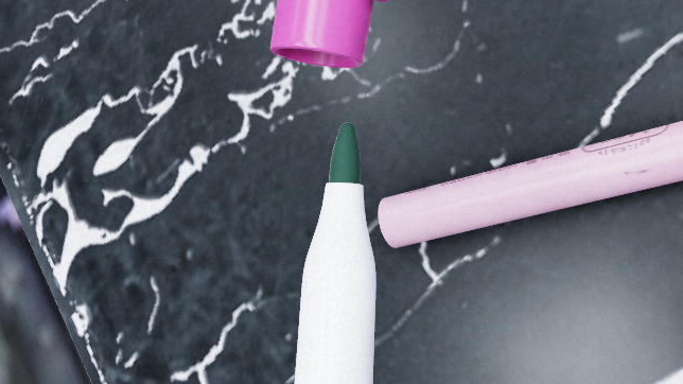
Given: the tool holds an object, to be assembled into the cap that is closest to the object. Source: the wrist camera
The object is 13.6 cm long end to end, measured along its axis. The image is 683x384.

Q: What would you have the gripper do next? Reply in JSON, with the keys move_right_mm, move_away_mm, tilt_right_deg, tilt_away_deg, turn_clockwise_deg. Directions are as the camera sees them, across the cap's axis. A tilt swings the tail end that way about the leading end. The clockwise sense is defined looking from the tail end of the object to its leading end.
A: {"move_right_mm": -4.6, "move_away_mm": 2.8, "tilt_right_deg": -5, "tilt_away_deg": 1, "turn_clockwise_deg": 0}
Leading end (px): (347, 122)
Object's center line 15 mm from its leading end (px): (340, 259)
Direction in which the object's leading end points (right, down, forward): [0.05, -0.99, 0.16]
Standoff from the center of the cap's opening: 7.1 mm
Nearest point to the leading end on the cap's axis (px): (306, 118)
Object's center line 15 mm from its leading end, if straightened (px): (327, 257)
